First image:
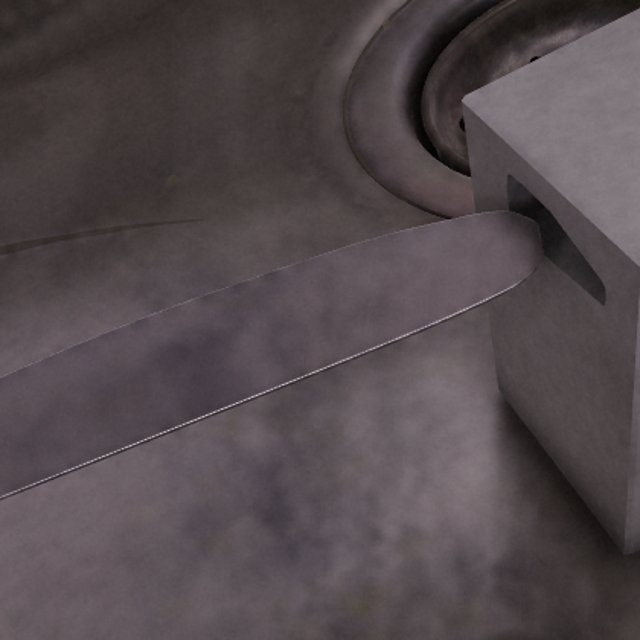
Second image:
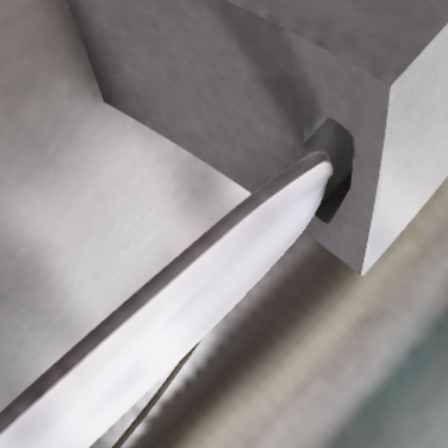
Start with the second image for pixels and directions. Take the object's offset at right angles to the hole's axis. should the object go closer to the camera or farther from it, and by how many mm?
farther from the camera, 1.9 mm
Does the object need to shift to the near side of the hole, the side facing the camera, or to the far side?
far
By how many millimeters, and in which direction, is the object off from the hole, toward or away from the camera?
1.9 mm toward the camera
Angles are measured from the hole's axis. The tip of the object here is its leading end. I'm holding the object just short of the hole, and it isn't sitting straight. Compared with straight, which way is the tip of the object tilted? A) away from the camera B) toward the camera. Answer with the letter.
A
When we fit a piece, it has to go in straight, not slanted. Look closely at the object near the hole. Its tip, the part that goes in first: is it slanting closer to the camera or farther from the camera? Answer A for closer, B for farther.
B
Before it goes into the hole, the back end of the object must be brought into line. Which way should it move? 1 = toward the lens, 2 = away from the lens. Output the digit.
2
